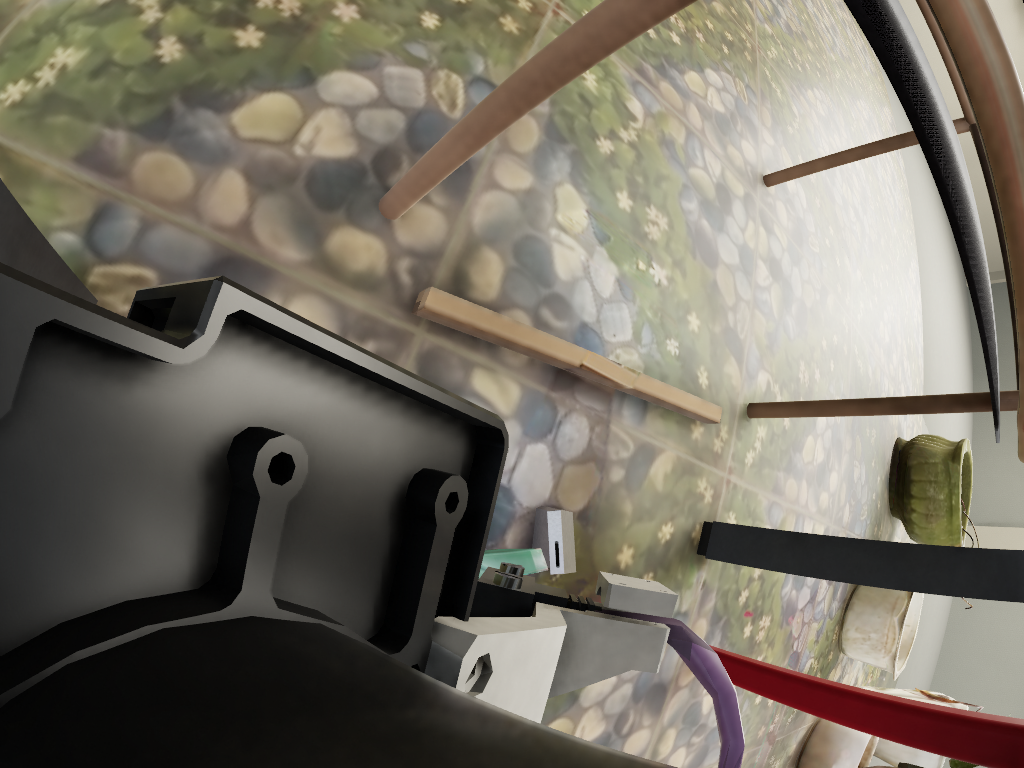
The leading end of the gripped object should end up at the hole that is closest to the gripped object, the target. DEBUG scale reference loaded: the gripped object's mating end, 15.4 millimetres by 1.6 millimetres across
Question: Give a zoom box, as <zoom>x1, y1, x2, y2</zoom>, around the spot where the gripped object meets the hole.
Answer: <zoom>490, 500, 590, 600</zoom>
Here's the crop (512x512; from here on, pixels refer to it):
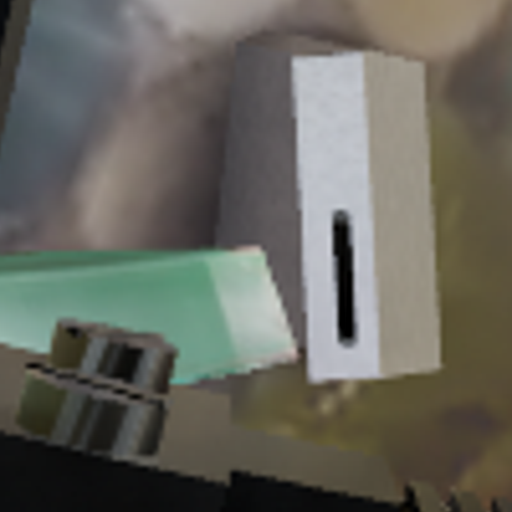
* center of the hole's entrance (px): (344, 278)
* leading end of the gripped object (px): (275, 304)
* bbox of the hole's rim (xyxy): [333, 219, 355, 337]
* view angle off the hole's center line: 18°
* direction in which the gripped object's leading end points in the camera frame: [0.45, 0.27, 0.85]
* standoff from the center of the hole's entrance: 30 mm
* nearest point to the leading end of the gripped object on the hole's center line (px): (269, 280)
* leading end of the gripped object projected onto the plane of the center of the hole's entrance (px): (349, 300)
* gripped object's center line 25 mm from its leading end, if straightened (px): (203, 308)
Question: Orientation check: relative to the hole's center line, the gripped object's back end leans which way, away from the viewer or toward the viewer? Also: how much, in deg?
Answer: 4° away
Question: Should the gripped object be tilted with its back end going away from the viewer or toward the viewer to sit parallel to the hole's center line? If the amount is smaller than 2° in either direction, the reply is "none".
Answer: toward
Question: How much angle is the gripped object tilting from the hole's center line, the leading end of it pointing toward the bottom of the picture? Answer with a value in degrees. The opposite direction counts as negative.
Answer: -1
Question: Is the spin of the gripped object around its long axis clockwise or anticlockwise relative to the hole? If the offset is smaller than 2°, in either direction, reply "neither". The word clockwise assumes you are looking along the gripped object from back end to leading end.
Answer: anticlockwise
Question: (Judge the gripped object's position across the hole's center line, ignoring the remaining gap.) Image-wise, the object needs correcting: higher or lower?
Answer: Higher
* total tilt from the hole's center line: 4°
